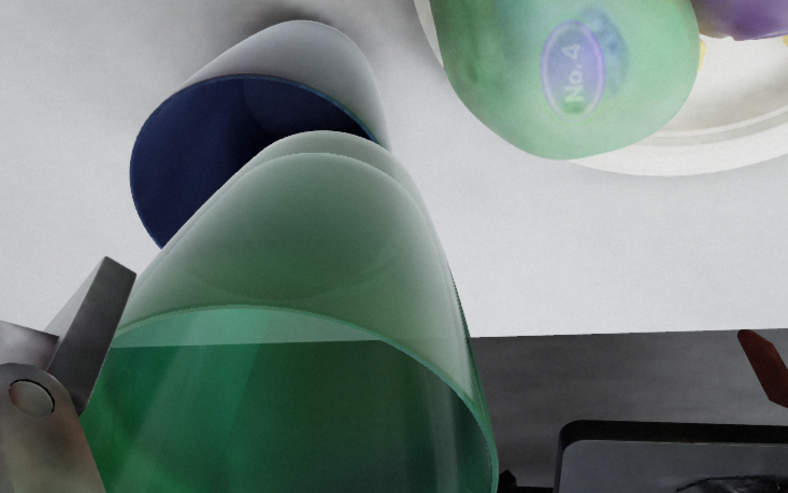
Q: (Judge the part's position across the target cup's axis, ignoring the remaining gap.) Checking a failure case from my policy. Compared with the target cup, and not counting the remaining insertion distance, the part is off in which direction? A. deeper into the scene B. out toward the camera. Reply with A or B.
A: B

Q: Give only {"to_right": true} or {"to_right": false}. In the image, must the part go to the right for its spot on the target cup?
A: {"to_right": false}
